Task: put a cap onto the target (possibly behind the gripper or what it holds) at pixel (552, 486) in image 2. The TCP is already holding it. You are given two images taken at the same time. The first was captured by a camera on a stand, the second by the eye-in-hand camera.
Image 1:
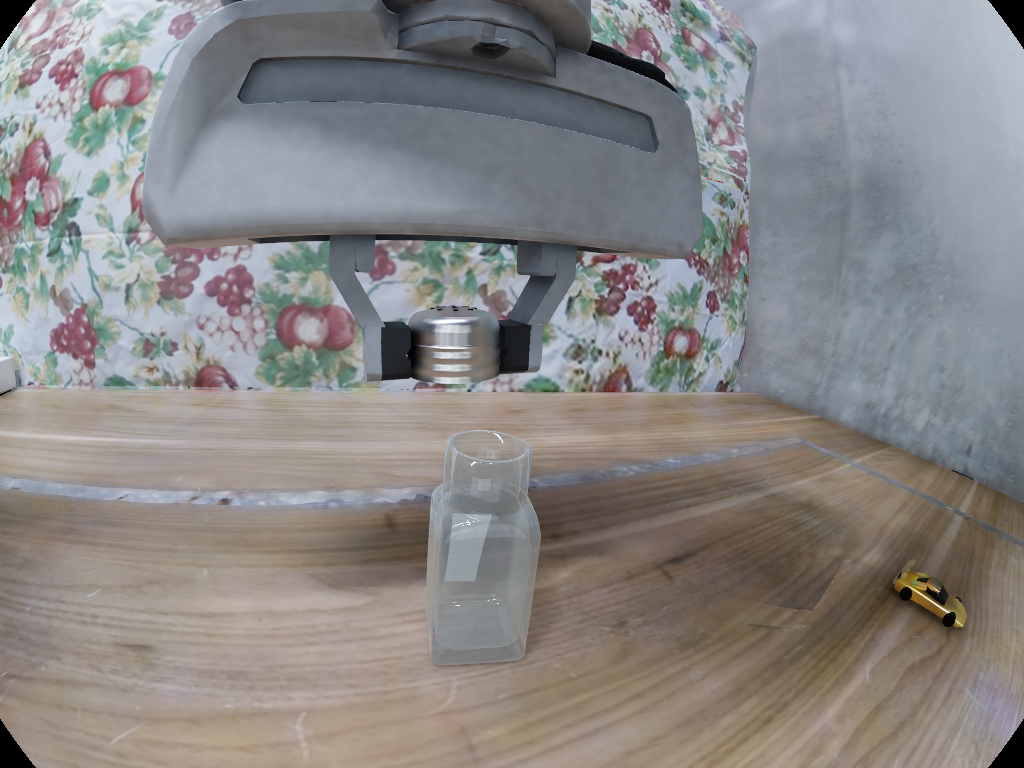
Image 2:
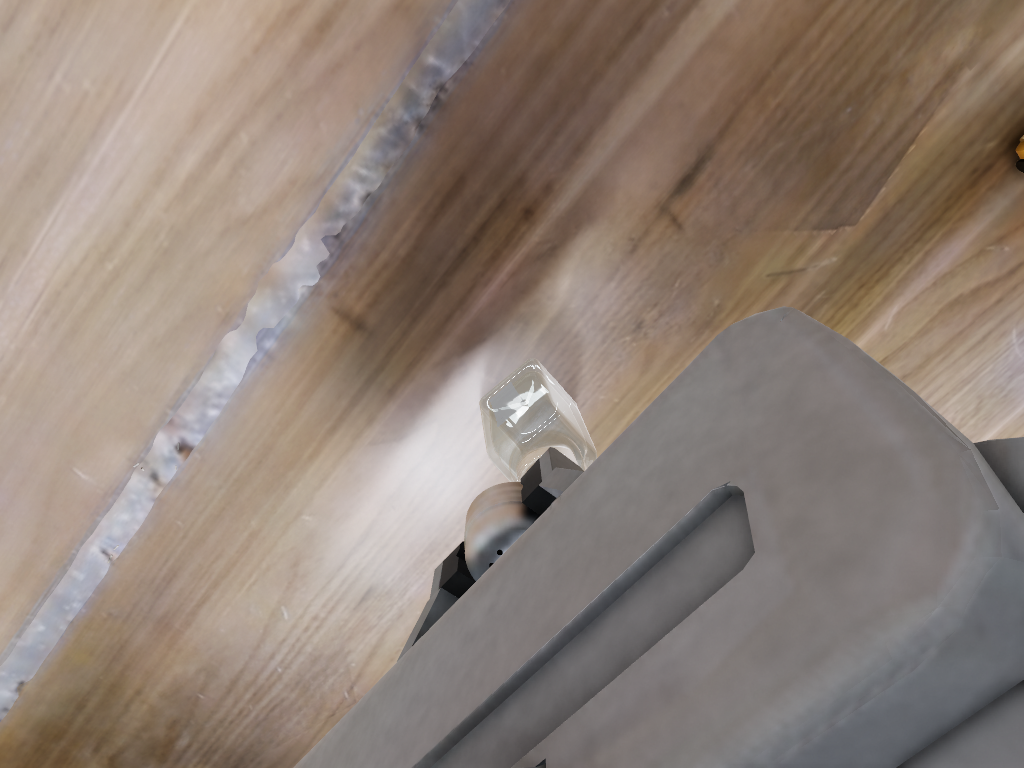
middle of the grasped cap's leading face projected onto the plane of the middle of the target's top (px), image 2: (509, 490)
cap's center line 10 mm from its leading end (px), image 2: (514, 541)
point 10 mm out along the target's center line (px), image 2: (555, 499)
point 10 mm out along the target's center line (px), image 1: (491, 418)
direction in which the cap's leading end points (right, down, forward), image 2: [-0.02, -0.36, 0.93]
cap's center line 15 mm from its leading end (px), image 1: (453, 328)
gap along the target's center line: 23.1 mm
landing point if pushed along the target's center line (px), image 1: (448, 433)
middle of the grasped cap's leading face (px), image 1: (453, 371)
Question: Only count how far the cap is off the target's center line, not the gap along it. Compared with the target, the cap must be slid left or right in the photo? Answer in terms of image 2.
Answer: Right
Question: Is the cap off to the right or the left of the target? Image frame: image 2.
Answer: It's off to the left.
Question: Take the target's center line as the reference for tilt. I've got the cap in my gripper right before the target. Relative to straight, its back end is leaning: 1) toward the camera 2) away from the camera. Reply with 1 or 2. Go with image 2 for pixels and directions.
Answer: 2
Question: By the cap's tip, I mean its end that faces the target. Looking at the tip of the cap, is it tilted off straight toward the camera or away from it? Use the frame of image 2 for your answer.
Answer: Toward
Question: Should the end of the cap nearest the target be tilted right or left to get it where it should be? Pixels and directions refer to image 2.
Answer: left
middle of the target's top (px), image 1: (489, 445)
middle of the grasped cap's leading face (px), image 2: (513, 523)
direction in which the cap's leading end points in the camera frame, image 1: [-0.03, 0.96, 0.26]
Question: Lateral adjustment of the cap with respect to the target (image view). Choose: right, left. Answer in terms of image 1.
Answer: Right
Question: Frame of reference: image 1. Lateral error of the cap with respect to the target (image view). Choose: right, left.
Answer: Left
